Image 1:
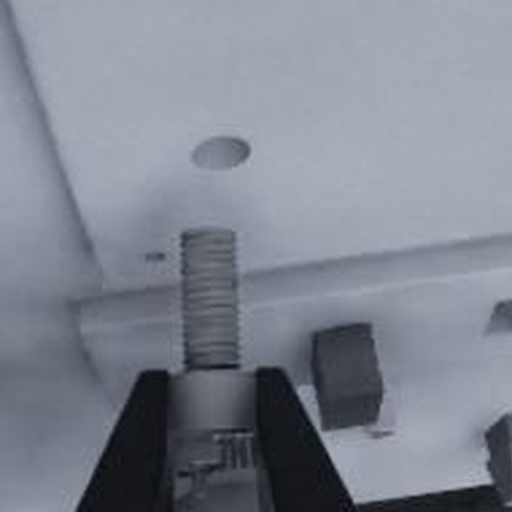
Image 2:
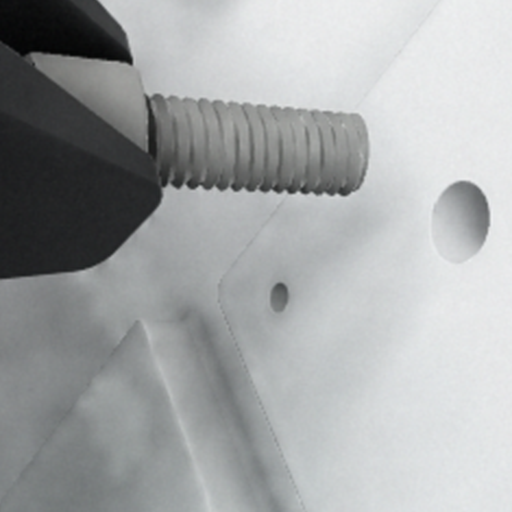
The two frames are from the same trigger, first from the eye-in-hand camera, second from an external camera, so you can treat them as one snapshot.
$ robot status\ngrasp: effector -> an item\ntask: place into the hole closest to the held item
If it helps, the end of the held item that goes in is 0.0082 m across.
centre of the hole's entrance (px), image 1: (220, 155)
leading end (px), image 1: (208, 234)
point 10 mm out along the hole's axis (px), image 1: (230, 212)
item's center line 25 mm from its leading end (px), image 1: (213, 409)
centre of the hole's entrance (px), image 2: (458, 222)
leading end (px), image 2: (352, 155)
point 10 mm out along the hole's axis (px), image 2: (387, 210)
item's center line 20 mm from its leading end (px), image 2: (132, 139)
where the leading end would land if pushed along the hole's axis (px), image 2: (461, 178)
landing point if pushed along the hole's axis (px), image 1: (195, 146)
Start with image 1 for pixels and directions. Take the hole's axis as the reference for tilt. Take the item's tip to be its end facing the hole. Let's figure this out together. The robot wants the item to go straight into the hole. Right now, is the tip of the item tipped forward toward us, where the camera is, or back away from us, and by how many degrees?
Forward toward us, 15 degrees.
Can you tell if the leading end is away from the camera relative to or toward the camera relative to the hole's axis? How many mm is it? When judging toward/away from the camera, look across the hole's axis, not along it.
toward, 3.2 mm
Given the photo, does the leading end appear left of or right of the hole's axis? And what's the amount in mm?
left, 3.6 mm
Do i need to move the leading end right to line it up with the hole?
yes
